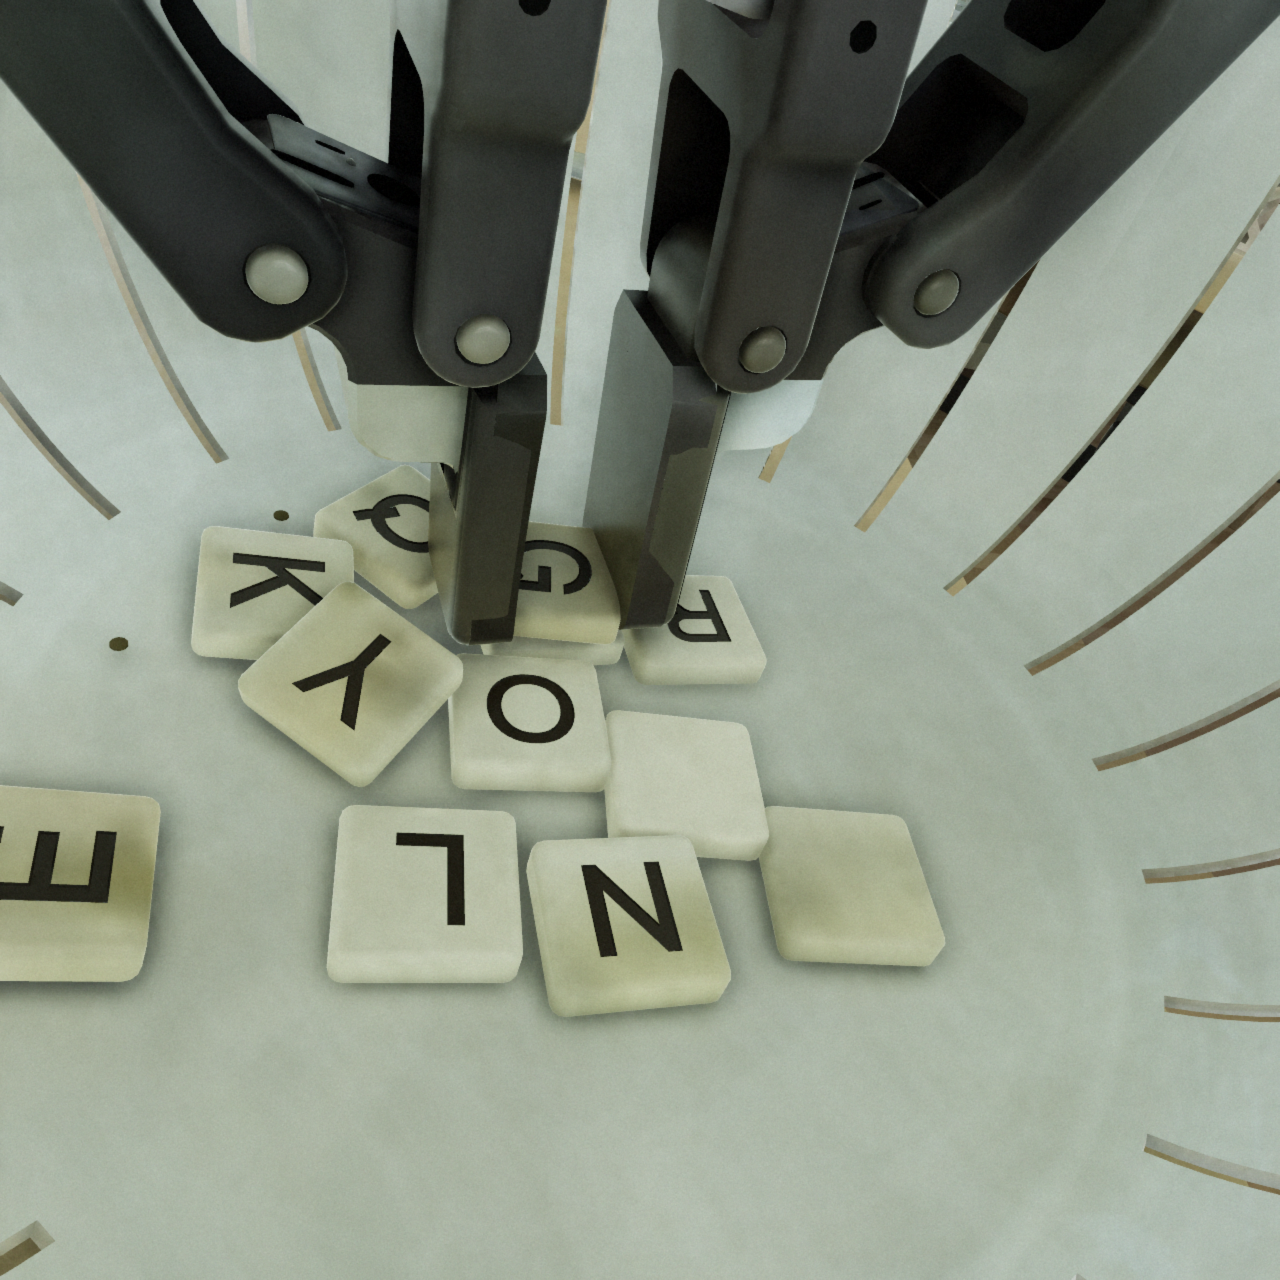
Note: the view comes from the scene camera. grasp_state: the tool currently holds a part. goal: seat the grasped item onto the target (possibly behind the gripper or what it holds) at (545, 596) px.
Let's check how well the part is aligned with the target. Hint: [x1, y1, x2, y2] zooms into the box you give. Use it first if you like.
[400, 490, 690, 780]
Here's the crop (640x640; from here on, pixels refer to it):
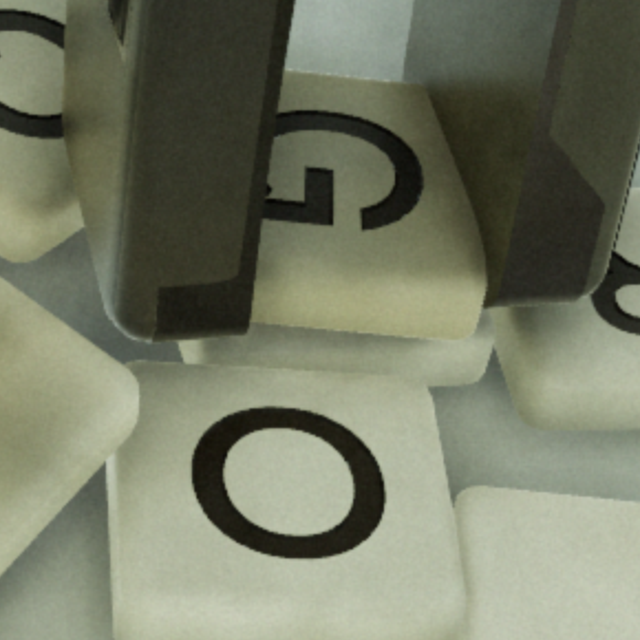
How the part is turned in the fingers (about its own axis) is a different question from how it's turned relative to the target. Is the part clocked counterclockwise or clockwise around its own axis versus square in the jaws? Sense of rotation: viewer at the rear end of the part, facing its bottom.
clockwise
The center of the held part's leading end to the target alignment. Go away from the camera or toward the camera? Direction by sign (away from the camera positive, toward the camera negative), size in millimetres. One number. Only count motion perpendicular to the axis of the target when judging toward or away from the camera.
0.5
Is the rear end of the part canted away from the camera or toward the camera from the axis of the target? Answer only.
toward
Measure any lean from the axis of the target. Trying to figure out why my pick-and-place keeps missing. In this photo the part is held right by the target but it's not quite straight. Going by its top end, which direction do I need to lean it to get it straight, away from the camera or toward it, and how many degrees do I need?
Away from the camera, 3°
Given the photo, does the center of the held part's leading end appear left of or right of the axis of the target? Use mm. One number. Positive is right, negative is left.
-0.2
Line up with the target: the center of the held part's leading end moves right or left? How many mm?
0.2 mm right
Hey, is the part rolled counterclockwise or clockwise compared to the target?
clockwise
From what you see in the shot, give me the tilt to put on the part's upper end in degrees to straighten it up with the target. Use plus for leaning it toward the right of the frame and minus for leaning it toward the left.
3°
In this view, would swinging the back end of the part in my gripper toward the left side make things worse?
Yes
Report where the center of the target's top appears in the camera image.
(320, 235)
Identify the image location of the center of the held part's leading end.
(320, 224)
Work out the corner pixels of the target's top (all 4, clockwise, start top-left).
(139, 139), (421, 135), (507, 335), (204, 350)
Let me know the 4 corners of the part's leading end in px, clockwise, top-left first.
(174, 107), (466, 140), (476, 348), (157, 318)
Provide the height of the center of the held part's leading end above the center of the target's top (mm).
1.3
